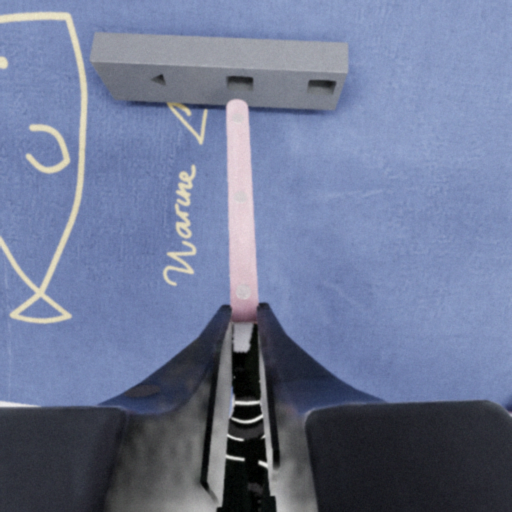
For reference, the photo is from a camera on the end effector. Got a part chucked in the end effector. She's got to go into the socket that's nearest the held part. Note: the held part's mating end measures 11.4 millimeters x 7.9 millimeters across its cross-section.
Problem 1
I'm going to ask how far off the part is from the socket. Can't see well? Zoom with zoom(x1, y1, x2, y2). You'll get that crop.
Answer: zoom(150, 20, 330, 200)
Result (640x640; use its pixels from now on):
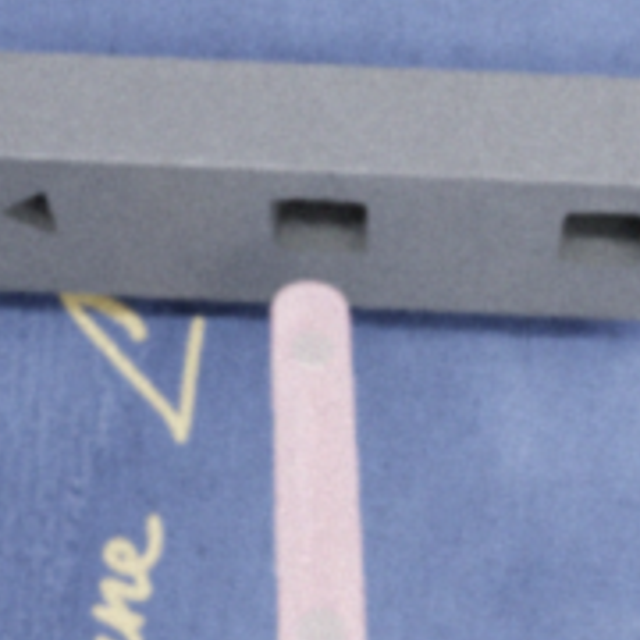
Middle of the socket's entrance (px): (319, 227)
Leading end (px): (309, 298)
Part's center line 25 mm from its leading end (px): (313, 435)
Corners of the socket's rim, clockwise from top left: (268, 197), (366, 202), (368, 255), (275, 251)
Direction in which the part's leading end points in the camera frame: [-0.05, -0.94, 0.34]
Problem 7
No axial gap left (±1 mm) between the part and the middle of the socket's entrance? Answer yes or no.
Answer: No
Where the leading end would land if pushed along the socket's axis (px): (318, 188)
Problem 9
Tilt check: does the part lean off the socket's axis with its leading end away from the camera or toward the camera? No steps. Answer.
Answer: Away
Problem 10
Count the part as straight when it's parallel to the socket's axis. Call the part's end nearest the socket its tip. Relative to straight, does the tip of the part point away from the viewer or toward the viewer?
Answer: away
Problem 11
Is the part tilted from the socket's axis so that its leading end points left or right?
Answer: Left
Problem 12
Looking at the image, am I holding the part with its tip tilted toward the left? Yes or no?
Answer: Yes
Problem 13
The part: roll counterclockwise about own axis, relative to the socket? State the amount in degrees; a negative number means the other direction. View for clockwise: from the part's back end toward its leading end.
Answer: -6
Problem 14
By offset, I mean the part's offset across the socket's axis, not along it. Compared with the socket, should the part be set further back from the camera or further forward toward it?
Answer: Further back
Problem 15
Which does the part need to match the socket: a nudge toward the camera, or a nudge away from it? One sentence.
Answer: It needs a nudge away from the camera.
